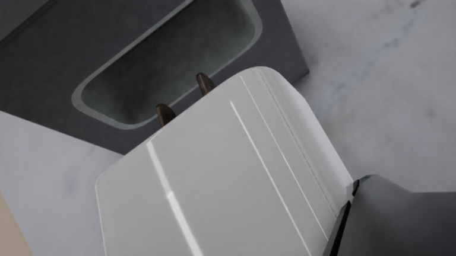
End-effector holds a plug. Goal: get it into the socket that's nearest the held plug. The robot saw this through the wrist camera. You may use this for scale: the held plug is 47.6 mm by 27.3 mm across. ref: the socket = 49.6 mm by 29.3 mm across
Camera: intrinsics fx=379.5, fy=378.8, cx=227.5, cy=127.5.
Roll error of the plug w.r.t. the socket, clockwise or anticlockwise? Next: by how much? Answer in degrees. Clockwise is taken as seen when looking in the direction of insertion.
Anticlockwise, 8°
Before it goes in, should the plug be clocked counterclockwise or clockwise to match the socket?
clockwise
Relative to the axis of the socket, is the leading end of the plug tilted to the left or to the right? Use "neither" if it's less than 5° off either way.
Right
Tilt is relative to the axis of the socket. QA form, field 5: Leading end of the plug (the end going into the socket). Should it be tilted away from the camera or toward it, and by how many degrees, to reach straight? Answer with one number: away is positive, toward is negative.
-7°
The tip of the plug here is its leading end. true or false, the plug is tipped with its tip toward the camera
false
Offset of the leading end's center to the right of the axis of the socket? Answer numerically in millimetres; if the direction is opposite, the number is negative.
-1
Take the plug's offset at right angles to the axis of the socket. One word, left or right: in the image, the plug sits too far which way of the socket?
left
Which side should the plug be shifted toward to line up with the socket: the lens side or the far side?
the far side
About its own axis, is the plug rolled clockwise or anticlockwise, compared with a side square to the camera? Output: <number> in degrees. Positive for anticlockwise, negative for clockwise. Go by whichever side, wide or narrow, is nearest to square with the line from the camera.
27
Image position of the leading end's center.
(183, 90)
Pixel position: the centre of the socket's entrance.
(173, 64)
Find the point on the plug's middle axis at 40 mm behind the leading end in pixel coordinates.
(237, 243)
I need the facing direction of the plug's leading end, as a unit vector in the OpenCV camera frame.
[-0.32, -0.78, 0.54]
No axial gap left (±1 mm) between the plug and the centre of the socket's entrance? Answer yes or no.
No
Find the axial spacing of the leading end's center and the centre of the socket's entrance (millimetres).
14 mm
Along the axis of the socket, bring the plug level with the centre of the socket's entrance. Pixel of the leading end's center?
(161, 52)
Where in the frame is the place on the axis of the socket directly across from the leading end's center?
(194, 101)
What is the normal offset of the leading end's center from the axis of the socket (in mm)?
7 mm
